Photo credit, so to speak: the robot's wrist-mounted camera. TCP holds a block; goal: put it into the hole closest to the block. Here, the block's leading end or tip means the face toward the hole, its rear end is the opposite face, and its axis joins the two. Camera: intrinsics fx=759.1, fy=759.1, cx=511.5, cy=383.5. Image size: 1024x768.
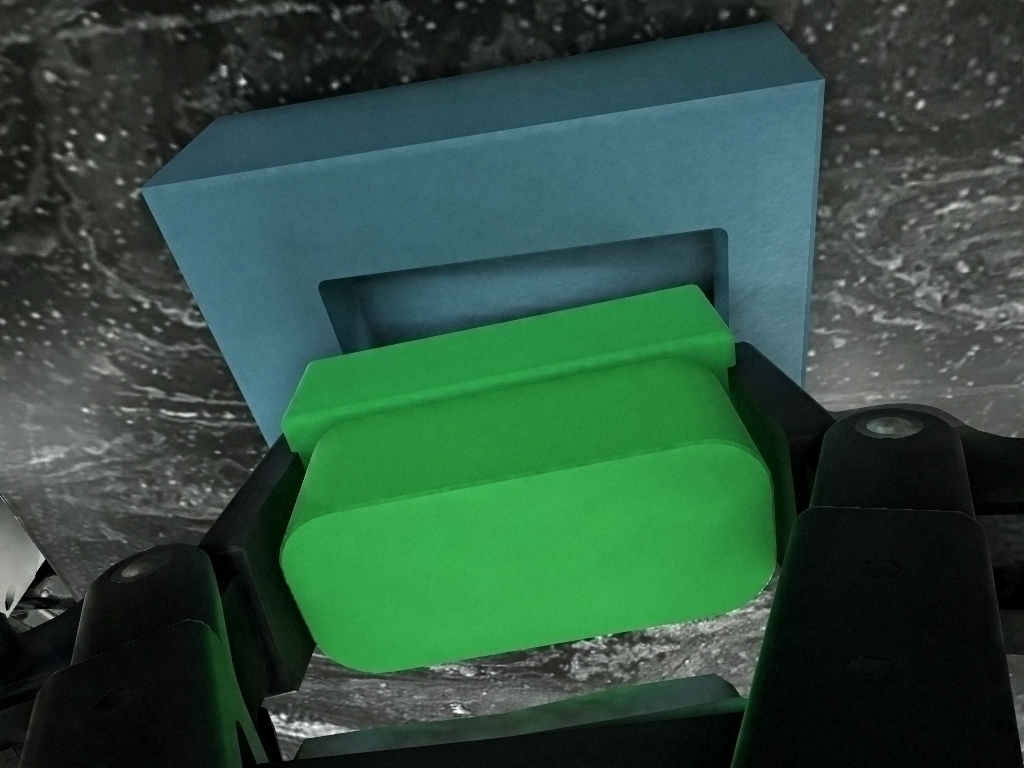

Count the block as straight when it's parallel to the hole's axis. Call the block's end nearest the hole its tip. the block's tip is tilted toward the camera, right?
no
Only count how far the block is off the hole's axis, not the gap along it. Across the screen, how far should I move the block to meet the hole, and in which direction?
1.3 mm to the right
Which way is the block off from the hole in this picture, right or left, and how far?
Left, 1.3 mm
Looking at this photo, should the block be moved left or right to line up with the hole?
It should be moved right.
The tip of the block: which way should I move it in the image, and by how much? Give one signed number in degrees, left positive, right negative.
-5°
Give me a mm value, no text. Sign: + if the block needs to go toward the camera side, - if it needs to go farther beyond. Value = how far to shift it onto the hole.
5.0
